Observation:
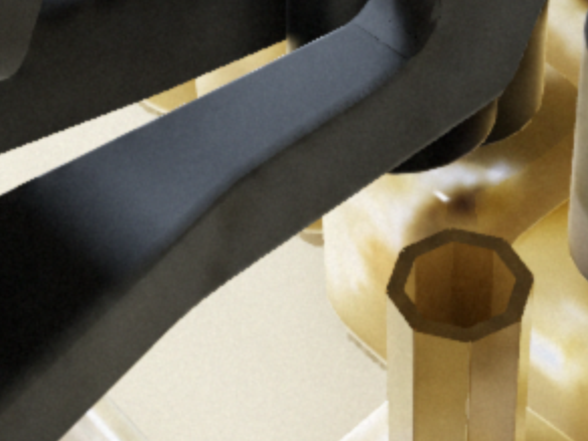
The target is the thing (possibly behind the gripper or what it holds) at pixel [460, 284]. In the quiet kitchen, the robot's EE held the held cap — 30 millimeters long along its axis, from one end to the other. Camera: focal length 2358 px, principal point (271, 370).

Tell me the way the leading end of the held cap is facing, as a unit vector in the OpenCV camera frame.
[0.00, 0.72, 0.70]
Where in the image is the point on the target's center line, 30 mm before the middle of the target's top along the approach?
(465, 13)
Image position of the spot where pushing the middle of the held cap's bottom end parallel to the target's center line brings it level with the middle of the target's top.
(393, 252)
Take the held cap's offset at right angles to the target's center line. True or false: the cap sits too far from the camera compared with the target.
True
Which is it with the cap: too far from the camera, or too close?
Too far from the camera, 3.3 mm.
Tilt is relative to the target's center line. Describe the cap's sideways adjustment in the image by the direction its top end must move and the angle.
Left, 2°
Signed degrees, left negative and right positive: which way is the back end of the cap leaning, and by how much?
+2°
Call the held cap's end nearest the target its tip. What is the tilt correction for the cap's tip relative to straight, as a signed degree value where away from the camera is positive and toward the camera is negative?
+9°
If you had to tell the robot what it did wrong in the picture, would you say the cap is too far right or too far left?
I'd say it's too far left.
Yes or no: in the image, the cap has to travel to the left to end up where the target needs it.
No
